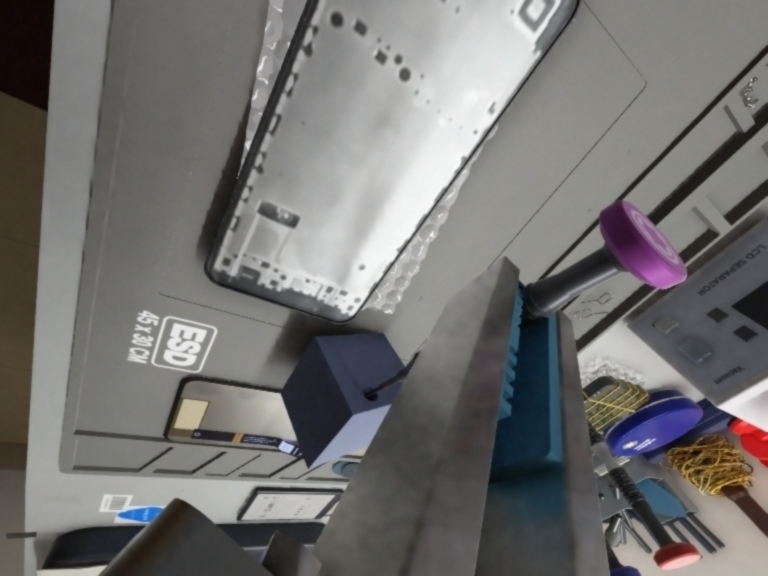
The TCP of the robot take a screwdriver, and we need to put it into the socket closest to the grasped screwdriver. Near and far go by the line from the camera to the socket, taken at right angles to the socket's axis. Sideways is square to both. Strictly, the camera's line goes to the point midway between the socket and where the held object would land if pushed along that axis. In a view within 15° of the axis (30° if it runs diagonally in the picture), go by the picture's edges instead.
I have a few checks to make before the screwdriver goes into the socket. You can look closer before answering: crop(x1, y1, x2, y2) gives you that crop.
crop(330, 330, 430, 430)
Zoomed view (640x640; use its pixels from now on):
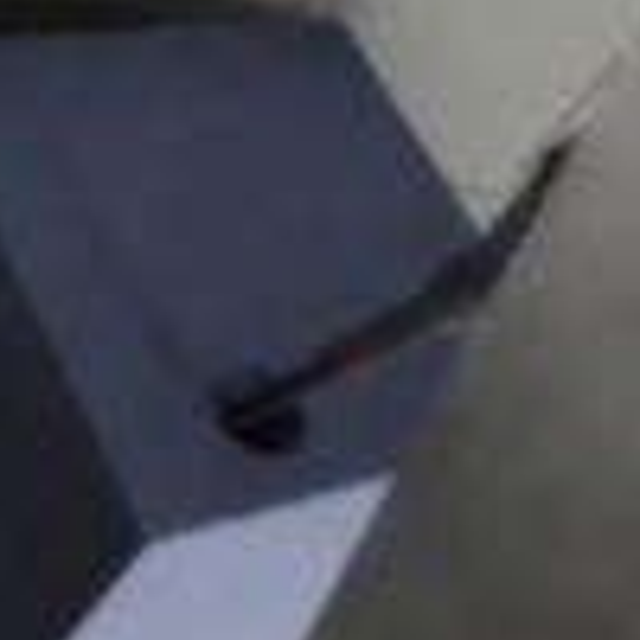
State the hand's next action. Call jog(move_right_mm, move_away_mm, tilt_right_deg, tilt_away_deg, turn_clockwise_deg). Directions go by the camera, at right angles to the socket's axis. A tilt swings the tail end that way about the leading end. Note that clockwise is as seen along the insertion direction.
jog(1.1, 4.0, -11, 17, 0)
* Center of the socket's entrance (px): [256, 406]
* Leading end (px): [223, 423]
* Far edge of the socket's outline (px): [281, 376]
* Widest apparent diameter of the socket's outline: 115 px
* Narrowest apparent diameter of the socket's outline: 79 px
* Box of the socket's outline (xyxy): [206, 358, 305, 456]
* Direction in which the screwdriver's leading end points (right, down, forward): [-0.51, 0.50, 0.70]
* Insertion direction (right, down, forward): [-0.51, 0.74, 0.45]
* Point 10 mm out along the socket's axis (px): [323, 325]
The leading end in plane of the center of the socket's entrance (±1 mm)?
Yes
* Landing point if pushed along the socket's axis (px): [221, 425]
